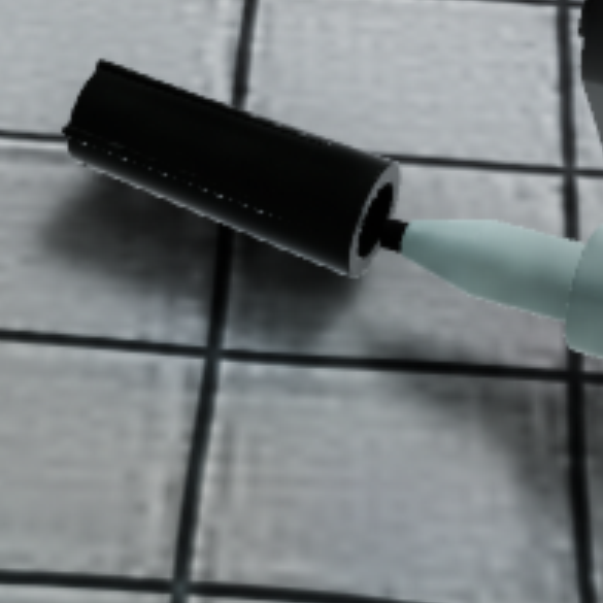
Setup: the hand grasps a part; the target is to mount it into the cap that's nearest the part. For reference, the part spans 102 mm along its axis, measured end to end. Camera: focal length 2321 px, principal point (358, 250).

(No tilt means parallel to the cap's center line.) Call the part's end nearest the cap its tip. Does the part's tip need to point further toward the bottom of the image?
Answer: No

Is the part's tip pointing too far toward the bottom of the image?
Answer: Yes

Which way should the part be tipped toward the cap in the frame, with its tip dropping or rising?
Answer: rising

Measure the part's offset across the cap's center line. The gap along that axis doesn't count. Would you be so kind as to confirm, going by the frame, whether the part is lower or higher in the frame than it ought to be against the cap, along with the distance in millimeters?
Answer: Lower, 1 mm

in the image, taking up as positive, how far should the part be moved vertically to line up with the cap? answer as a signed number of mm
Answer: +1 mm

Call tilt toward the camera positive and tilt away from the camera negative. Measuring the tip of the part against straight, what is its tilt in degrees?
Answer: -5°

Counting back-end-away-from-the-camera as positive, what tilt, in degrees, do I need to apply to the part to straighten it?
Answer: 5 degrees
